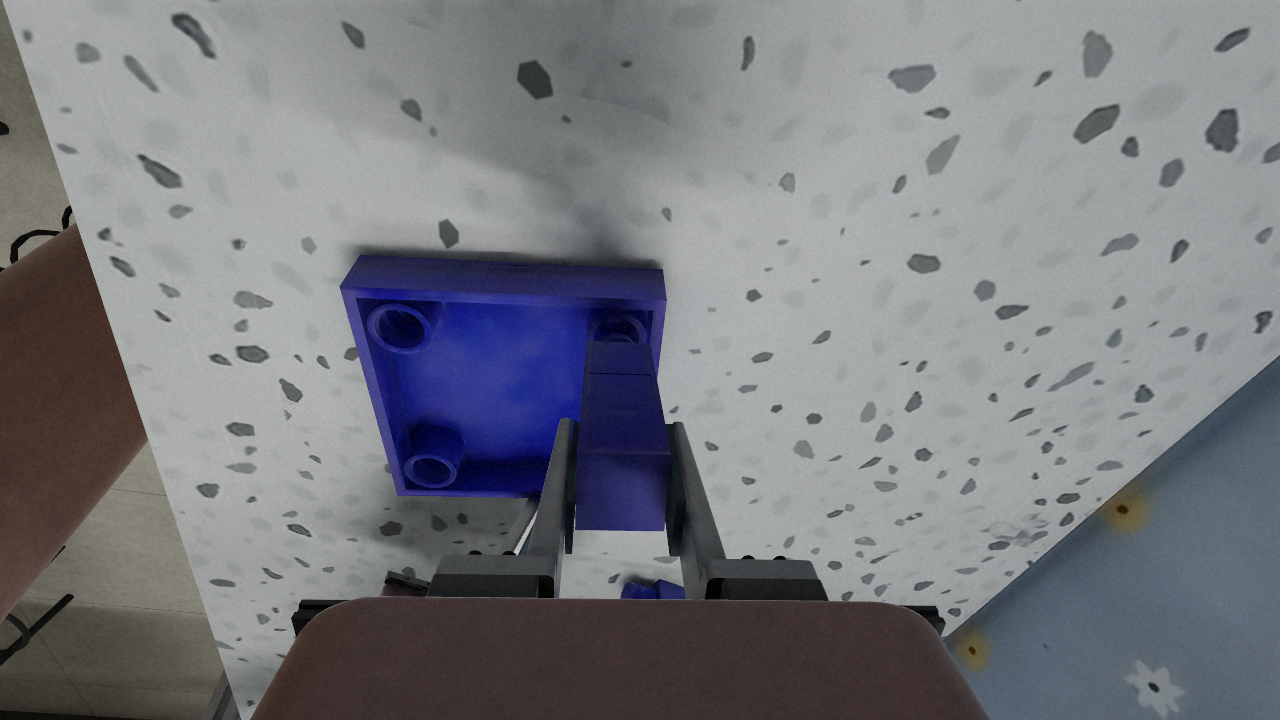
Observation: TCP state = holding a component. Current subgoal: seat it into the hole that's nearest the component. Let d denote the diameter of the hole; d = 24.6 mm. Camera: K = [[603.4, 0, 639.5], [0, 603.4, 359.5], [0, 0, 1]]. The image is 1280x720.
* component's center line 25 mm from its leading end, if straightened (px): (616, 383)
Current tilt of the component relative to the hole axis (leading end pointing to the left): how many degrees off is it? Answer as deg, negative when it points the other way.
+1
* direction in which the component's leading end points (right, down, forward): [-0.05, -0.38, 0.92]
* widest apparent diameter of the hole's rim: 47 px
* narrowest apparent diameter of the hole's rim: 37 px
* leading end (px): (616, 351)
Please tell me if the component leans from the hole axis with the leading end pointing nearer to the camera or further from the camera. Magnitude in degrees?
17° further
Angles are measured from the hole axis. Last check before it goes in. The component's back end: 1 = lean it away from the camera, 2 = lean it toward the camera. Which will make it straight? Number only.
1
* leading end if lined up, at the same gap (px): (616, 354)
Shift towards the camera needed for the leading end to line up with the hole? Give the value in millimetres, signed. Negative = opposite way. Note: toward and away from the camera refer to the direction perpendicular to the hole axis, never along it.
-2.2
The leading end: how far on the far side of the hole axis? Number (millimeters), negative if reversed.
-2.2
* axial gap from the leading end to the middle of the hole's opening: 14.4 mm
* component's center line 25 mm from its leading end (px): (616, 370)
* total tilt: 17°
